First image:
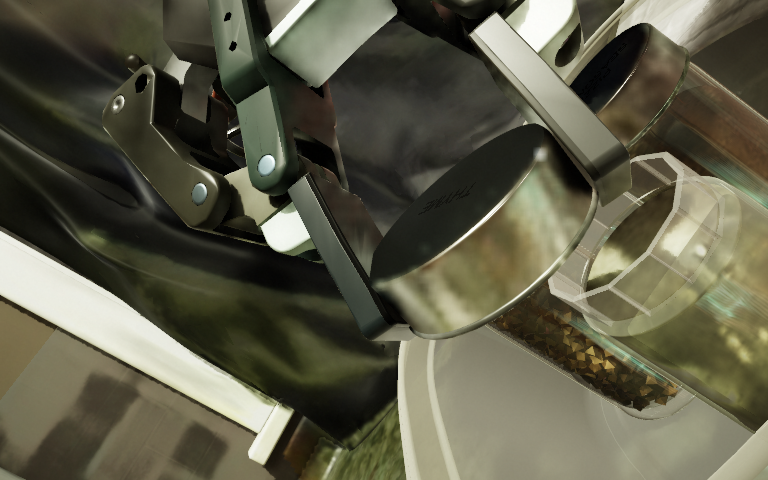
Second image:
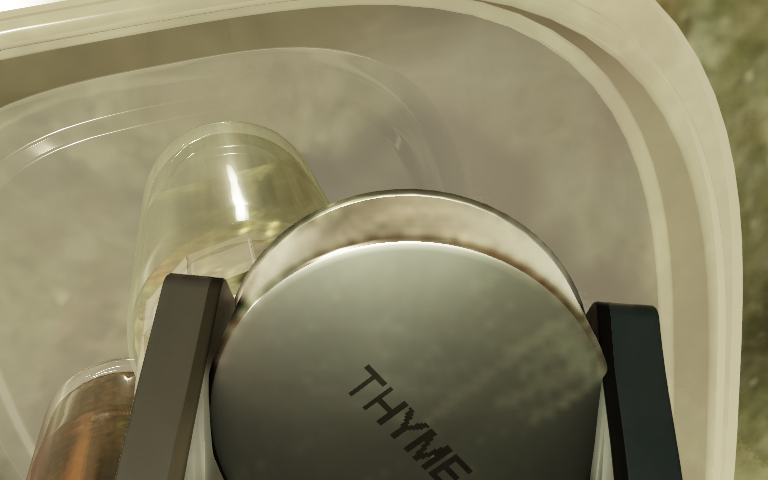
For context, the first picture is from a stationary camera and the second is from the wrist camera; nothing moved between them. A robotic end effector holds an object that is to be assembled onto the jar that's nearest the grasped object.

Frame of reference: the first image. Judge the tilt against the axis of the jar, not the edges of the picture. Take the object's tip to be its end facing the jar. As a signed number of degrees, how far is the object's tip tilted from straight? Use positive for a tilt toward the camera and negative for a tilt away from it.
-3°
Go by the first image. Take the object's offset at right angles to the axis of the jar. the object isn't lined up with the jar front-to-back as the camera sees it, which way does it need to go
back, away from the camera
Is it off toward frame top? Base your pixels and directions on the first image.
No
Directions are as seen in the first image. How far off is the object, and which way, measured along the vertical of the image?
17.0 mm toward the bottom
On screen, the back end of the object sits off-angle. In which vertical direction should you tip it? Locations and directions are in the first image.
Down
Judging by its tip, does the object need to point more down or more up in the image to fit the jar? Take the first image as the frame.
up
